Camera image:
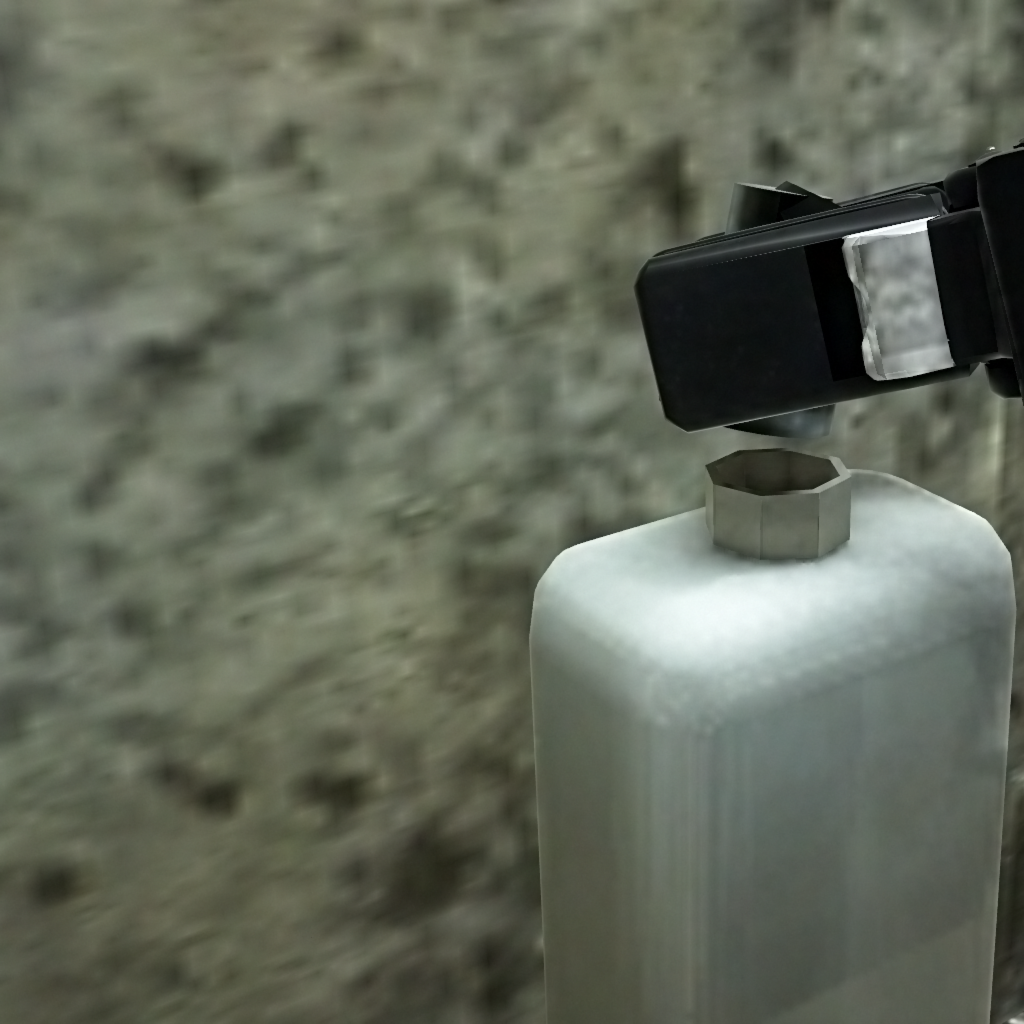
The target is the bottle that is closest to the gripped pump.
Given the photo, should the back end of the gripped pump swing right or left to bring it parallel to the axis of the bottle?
Left

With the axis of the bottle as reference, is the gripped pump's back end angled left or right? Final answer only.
Right

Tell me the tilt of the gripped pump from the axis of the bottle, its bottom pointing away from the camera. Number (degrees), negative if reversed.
-10

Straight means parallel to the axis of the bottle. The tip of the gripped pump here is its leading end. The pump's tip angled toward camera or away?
toward

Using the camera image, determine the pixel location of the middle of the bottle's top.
x=777, y=470

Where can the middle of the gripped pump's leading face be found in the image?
x=742, y=417

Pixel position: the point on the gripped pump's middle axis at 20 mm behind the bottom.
x=768, y=268

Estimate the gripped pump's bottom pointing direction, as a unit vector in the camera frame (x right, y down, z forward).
[-0.14, 0.97, 0.21]

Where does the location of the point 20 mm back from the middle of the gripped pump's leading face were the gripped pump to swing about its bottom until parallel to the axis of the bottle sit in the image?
x=743, y=270

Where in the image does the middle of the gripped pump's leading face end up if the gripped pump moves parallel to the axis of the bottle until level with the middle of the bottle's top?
x=742, y=470
